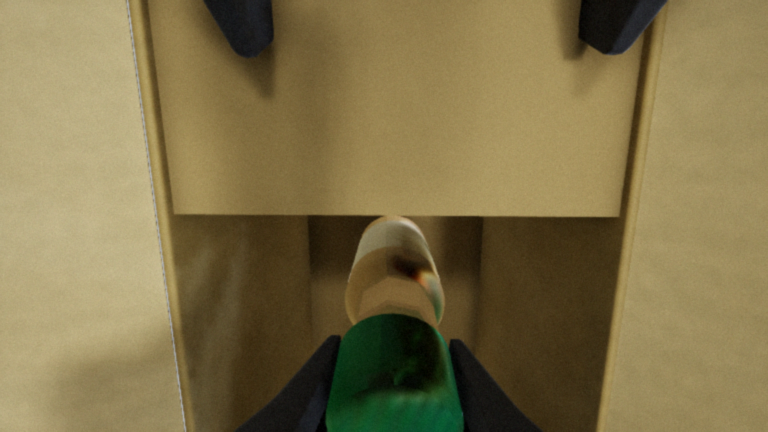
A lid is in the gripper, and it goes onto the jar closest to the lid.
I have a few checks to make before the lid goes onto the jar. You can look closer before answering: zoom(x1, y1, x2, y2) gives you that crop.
zoom(270, 200, 500, 430)
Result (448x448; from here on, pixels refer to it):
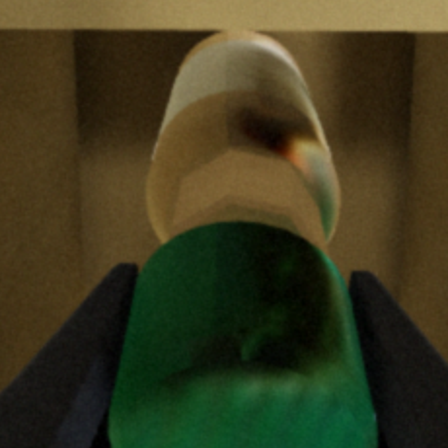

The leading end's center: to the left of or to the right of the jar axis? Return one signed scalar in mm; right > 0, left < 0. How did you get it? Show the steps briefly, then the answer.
Leading end at (241, 311), jar at (244, 275)
Gap along the axis ≈ 6.9 mm
Pushed straight on, it lands at (241, 285)
Its miss has a component of 2.0 px left
Scale that way ≈ 6.46 px/mm
Offset = 2.0 / 6.46 = 0.3 mm
So: -0.3

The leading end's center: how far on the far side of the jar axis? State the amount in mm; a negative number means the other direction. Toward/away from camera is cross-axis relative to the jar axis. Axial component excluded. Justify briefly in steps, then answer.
Leading end at (241, 311), jar at (244, 275)
Gap along the axis ≈ 6.9 mm
Pushed straight on, it lands at (241, 285)
Its miss has a component of 9.7 px to the far side
Scale that way ≈ 5.84 px/mm
Offset = 9.7 / 5.84 = 1.7 mm
So: 1.7

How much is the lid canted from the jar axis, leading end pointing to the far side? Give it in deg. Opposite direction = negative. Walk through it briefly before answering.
If it were straight, the lid would be seen about 34° from end-on
It's seen about 42° from end-on
Its tail end leans 42 - 34 = 8° to the far side, so its leading end points to the near side
So: -8

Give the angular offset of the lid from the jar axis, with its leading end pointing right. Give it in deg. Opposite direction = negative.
0
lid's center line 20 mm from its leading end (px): (239, 431)
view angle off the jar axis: 31°
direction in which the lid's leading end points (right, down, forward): [0.04, -0.35, 0.94]
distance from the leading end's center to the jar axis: 1.7 mm
